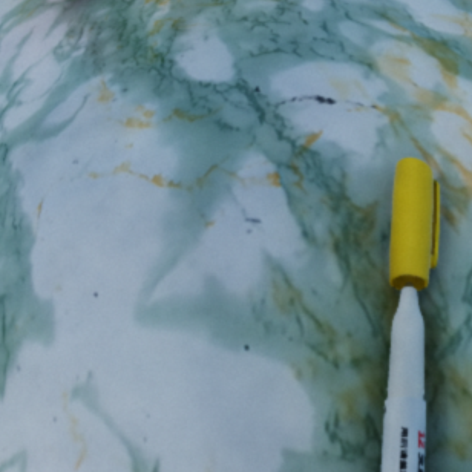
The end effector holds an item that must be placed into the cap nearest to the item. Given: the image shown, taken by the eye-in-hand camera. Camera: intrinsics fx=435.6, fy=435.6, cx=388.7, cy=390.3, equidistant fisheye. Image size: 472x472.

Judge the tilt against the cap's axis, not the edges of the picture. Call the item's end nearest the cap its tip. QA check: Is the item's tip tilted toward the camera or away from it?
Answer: The tip is tilted 2.1° away from the camera.
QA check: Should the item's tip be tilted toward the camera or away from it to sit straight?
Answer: The tip should be tilted 2.1° toward the camera.
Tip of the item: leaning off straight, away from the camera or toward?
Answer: Away
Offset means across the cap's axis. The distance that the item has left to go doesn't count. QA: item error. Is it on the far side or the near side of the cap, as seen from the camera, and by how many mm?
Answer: Near side, 2.0 mm
